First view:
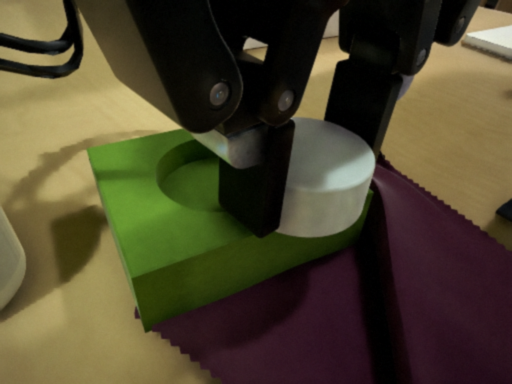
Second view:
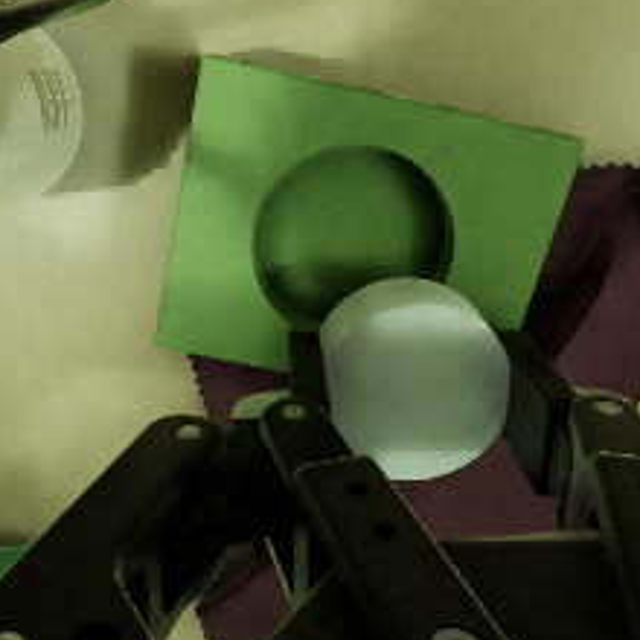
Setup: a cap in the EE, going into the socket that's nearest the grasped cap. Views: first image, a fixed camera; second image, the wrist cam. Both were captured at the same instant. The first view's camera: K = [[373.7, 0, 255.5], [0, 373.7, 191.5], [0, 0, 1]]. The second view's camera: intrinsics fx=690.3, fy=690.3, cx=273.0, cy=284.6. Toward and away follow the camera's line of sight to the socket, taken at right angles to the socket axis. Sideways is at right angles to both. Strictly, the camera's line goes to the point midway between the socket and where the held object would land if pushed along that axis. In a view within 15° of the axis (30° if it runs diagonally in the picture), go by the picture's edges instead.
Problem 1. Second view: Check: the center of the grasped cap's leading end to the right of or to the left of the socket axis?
right
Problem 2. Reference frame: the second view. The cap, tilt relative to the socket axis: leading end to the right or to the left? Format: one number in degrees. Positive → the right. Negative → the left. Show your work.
Leading end at (400, 362)
10 mm back along its center line: (408, 380)
If it were straight, that would be at (407, 380)
The difference has a component of 0.7 px to the right
At about 4.31 px/mm, that's 0.7 / 4.31 = 0.2 mm
Its rear end leans asin(0.2 / 10) = 1° that way, so its leading end points to the left
=> -1
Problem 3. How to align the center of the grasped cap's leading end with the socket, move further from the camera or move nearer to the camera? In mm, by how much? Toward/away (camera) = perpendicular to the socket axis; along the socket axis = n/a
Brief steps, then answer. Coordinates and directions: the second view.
The second view: leading end at (400, 362), socket at (352, 247)
The first view: leading end at (299, 192), socket at (220, 169)
Let g be the gap along the axis, d the offset away from the second view's camera, and s the offset to the right in the second view
s ≈ 1.9 mm
In the second view it looks 30.7 mm out along the axis: 0.28 g + 0.96 d - 0.02 s = 30.7
In the first view it looks -8.4 mm out along the axis: 0.81 g - 0.32 d + 0.49 s = -8.4
Solving: g = 1.0 mm, d = 31.7 mm
=> nearer, 31.7 mm
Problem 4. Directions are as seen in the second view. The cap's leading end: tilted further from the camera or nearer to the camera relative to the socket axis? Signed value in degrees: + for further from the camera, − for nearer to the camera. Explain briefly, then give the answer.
Leading end at (400, 362)
10 mm back along its center line: (408, 380)
If it were straight, that would be at (407, 380)
The difference has a component of 0.0 px further from the camera
At about 3.84 px/mm, that's 0.0 / 3.84 = 0.0 mm
Its rear end leans asin(0.0 / 10) = 0° that way
=> 0
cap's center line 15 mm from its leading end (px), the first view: (305, 156)
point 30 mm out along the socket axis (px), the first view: (219, 95)
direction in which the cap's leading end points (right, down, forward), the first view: [-0.06, 0.78, 0.62]
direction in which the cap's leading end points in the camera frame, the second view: [0.00, -0.32, 0.95]
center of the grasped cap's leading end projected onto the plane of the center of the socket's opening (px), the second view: (400, 360)
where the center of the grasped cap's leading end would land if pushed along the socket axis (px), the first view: (298, 195)
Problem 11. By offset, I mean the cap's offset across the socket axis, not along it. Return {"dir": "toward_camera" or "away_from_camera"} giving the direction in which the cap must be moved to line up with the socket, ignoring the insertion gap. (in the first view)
{"dir": "away_from_camera"}
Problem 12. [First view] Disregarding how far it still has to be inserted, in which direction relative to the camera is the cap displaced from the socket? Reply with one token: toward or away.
toward
